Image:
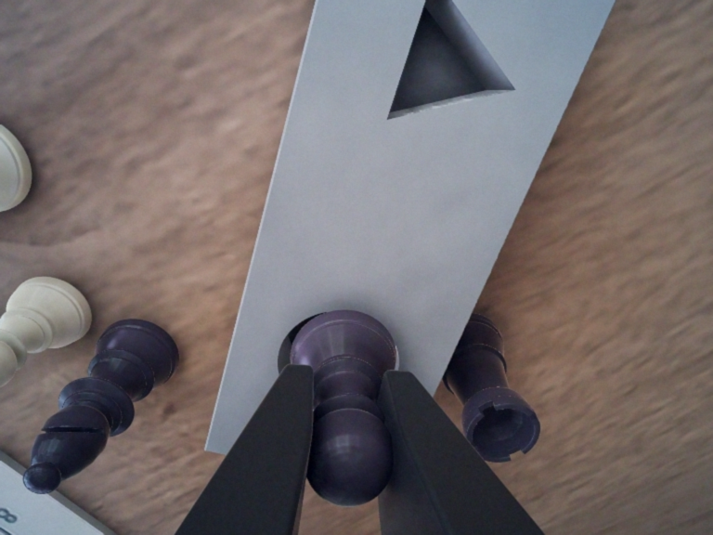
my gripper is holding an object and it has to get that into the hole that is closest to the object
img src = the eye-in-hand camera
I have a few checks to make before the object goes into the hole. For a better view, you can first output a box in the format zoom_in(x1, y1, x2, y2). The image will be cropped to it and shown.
zoom_in(170, 155, 550, 535)
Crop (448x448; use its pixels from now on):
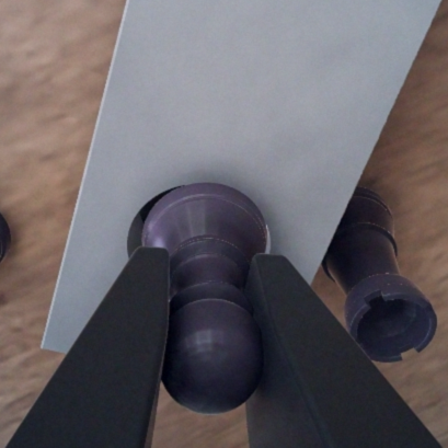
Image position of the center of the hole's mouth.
(198, 247)
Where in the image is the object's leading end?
(205, 238)
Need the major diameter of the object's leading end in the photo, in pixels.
125 px
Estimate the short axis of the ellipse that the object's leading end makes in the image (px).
109 px
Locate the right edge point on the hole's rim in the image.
(270, 247)
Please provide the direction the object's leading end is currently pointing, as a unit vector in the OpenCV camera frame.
[-0.05, -0.32, 0.94]
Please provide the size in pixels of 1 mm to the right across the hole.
5.9
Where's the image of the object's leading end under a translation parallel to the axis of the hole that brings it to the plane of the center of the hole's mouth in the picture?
(205, 228)
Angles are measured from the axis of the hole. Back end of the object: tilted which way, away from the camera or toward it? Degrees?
Toward the camera, 3°
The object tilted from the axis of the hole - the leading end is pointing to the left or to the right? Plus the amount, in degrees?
Left, 1°
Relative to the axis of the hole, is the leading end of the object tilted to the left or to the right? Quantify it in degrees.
Left, 1°
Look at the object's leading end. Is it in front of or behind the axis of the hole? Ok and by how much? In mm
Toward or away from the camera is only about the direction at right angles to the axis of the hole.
In front, 4 mm
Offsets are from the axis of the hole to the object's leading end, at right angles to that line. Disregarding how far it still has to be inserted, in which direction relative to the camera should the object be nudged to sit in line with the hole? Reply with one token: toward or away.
away
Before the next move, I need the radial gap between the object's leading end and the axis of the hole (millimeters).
4 mm
